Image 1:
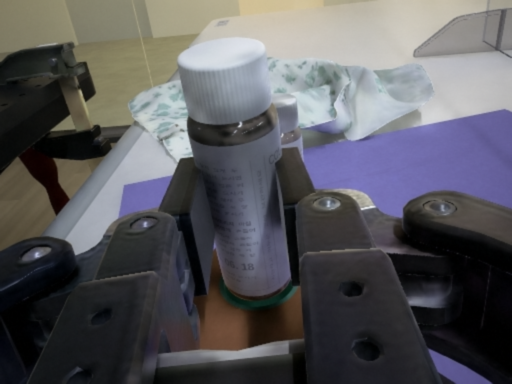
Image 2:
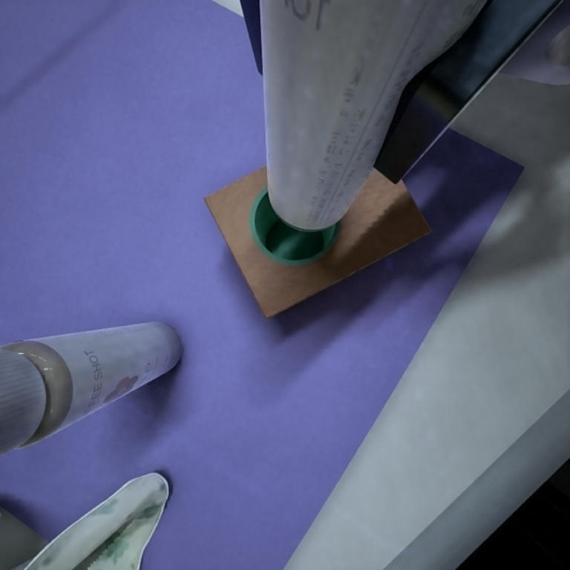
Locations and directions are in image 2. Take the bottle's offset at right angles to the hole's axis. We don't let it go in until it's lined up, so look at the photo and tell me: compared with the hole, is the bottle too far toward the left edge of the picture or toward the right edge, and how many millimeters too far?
Toward the right edge, 3.6 mm
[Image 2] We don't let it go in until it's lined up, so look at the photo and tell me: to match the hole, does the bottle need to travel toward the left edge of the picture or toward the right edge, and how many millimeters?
Toward the left edge, 3.6 mm
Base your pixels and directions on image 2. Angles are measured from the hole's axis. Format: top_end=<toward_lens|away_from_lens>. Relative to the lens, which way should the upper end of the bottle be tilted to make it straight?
top_end=toward_lens
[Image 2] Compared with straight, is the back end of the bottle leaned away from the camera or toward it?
Away from the camera
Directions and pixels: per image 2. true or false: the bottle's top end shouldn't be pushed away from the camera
true
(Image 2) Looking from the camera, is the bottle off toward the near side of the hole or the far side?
Far side
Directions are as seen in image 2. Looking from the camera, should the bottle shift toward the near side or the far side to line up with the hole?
Near side
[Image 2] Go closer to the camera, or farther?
Closer.
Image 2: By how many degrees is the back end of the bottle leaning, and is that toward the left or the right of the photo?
4.0°, toward the right.
